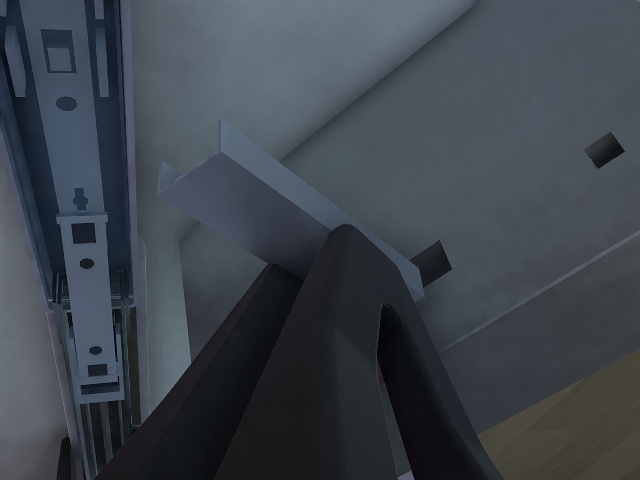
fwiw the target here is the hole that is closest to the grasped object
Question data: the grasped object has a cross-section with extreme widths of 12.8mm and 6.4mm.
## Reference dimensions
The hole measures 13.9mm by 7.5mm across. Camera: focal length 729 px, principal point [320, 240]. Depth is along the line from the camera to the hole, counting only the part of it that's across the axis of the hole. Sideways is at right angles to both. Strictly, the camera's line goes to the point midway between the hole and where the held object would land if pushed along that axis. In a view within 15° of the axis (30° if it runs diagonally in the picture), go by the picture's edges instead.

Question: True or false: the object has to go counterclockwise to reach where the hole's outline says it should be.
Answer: True.
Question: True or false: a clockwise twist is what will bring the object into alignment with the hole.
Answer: False
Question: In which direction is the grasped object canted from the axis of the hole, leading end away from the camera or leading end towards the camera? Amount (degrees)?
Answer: 1.1 degrees towards
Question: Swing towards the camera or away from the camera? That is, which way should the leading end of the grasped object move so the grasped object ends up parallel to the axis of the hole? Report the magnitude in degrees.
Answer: 1.1 degrees away
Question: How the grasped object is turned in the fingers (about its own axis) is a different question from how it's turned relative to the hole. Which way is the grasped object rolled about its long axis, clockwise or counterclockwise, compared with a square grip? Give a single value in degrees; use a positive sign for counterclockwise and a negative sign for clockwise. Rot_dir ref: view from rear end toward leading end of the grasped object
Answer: 1.1
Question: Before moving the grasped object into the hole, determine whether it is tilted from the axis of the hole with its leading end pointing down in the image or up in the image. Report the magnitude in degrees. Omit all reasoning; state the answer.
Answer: 0.7 degrees down
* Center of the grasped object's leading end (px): [393, 296]
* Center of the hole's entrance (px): [416, 273]
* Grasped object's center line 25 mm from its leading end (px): [306, 237]
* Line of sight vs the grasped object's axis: 42.6 degrees
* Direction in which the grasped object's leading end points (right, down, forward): [0.63, 0.44, 0.64]
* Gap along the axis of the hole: 4 mm
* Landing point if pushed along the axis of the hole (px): [405, 305]
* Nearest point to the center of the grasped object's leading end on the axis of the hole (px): [404, 264]
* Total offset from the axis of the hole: 6 mm
